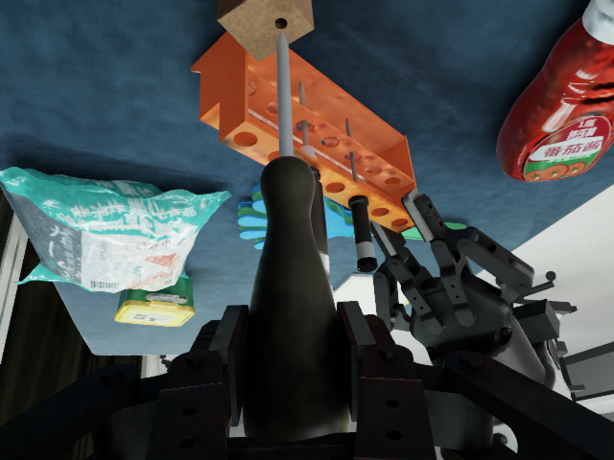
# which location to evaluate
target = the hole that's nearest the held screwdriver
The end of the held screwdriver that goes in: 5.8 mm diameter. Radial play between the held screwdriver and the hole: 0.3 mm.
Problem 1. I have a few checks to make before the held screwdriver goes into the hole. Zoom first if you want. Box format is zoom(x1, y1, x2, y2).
zoom(240, 10, 340, 110)
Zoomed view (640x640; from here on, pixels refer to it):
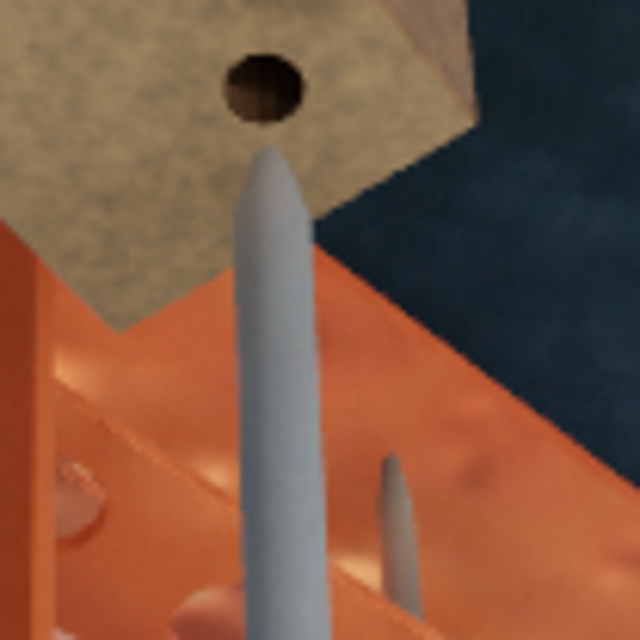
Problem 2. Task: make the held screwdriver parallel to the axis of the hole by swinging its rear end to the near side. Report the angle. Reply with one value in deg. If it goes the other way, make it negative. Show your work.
Leading end at [268, 161]
30 mm back along its center line: [279, 443]
If it were straight, that would be at [287, 453]
The difference has a component of 10.5 px to the near side
At about 10.73 px/mm, that's 10.5 / 10.73 = 1.0 mm
Its rear end leans asin(1.0 / 30) = 2° that way, so its leading end points to the far side
Answer: -2
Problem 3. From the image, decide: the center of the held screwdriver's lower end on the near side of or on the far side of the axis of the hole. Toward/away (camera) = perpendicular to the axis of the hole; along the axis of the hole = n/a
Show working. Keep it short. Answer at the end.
Leading end at [268, 161], hole at [263, 89]
Gap along the axis ≈ 10.1 mm
Pushed straight in, it lands at [263, 72]
Its miss has a component of 17.2 px to the near side
Scale that way ≈ 11.23 px/mm
Offset = 17.2 / 11.23 = 1.5 mm
Answer: Near side
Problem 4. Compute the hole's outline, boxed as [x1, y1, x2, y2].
[222, 54, 304, 124]
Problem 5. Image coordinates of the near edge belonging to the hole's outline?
[261, 53]
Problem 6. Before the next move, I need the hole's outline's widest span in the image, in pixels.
83 px
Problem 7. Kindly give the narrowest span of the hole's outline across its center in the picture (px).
70 px
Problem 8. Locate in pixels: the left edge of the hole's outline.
[221, 91]
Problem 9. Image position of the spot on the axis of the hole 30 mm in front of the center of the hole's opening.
[280, 368]
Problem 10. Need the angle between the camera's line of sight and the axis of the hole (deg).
38°
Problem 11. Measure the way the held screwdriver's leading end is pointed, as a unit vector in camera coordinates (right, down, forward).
[-0.05, -0.87, 0.49]
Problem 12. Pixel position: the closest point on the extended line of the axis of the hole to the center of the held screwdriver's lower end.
[269, 179]
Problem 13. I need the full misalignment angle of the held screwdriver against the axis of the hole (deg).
2°
